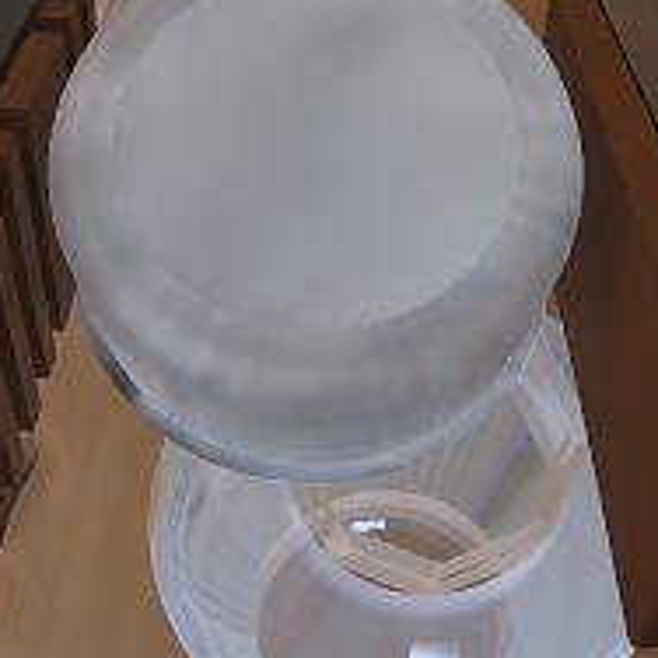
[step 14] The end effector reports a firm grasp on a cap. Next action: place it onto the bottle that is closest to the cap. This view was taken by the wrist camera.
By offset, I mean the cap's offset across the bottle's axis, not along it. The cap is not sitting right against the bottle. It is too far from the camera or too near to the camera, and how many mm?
Too far from the camera, by 5 mm.
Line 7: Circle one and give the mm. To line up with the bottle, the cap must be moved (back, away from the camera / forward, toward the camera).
Forward, toward the camera, 5 mm
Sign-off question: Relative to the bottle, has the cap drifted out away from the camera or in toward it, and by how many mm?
Out away from the camera, 5 mm
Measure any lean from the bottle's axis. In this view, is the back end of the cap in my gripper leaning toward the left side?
No
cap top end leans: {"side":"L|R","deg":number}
{"side":"R","deg":3}
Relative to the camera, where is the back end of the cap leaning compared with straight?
Toward the camera
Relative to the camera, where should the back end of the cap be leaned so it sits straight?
Away from the camera
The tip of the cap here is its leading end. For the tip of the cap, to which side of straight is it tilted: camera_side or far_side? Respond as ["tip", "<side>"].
["tip", "far_side"]
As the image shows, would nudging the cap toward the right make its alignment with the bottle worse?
No
